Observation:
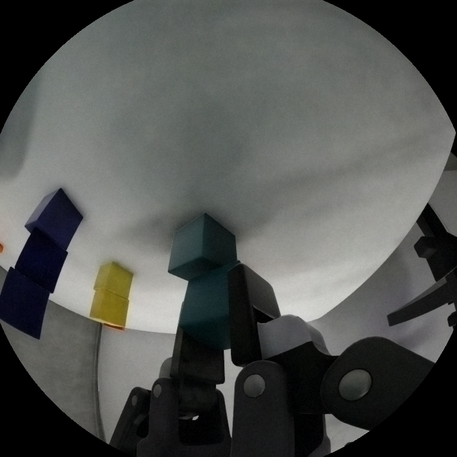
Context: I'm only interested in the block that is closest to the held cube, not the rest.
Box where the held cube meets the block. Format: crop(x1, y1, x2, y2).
crop(150, 180, 340, 370)
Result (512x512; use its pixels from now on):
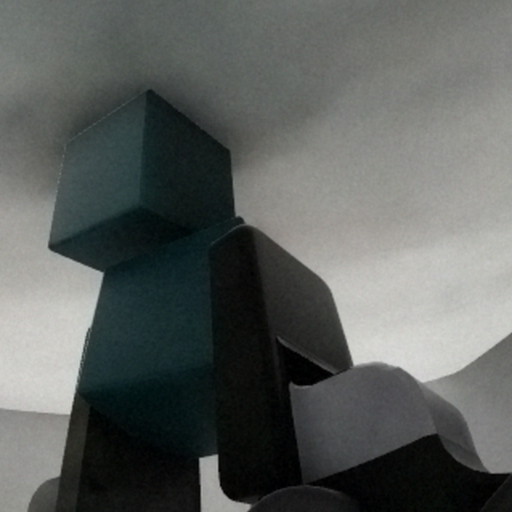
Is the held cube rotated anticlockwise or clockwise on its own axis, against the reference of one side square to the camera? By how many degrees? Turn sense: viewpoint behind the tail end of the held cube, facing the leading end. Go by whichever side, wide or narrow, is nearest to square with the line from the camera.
28° anticlockwise
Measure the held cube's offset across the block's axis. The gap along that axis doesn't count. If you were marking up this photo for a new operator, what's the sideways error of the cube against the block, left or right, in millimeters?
Right, 11.1 mm
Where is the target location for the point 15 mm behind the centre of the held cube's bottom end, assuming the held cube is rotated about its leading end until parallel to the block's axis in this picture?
[209, 374]
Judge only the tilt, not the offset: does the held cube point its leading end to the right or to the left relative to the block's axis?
right
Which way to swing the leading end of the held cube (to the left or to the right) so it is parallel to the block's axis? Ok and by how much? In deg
3° left
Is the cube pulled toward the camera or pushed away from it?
pulled
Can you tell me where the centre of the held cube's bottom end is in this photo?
[205, 290]
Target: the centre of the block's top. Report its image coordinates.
[142, 255]
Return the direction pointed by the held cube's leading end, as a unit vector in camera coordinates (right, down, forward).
[-0.01, -0.45, 0.89]
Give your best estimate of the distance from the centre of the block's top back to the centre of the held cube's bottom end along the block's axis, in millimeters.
7.1
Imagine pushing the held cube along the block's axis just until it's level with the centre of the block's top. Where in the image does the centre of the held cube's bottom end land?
[204, 253]
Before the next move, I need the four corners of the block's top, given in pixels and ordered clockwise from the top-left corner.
[44, 250], [142, 204], [241, 257], [143, 290]
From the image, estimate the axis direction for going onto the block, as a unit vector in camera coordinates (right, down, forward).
[-0.04, -0.76, 0.64]
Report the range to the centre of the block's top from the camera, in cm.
8.5 cm
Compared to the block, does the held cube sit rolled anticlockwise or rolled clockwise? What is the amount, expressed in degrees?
11° clockwise
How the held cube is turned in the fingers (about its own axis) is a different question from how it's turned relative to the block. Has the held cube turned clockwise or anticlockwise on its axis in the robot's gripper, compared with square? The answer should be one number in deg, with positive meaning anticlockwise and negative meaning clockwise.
-15
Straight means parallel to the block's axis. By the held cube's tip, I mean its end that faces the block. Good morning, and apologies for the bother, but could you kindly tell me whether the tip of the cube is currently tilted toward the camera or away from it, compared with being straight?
Away
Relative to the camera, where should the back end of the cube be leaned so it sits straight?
Away from the camera
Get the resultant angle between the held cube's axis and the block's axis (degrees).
23
